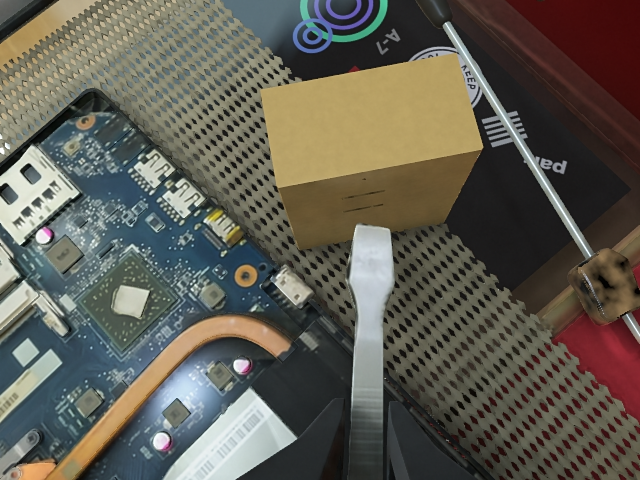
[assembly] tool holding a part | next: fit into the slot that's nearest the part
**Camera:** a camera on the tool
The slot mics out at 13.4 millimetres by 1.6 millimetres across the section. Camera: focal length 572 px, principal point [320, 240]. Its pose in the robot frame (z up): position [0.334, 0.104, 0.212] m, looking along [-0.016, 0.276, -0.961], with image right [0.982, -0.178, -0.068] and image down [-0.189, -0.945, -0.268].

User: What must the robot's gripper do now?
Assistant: Tilt the part's rear end 13 degrees right, pivoting on its leading end. Turn it 7 degrees counterclockwise, as seen from its rear end. Move the part 1 mm left and 4 mm to the far side. Then guide it straight in.
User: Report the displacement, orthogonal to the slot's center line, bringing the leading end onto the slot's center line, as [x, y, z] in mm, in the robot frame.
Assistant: [-0.5, 0.0, -3.6]
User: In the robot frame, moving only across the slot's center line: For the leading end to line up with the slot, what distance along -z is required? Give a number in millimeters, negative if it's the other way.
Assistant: 4
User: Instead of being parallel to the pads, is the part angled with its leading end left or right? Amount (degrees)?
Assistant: 0 degrees
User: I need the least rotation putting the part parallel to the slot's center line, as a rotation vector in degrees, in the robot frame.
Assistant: [1, 0, 13]
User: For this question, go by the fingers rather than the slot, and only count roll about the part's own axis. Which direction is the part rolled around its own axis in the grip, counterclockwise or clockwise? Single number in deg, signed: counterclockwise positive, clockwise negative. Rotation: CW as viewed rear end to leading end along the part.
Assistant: -8
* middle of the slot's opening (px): [363, 194]
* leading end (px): [372, 223]
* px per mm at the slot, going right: 3.3
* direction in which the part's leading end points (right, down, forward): [0.05, -0.96, 0.27]
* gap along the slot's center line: 11 mm
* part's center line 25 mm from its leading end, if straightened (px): [390, 308]
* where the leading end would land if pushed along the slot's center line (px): [365, 190]
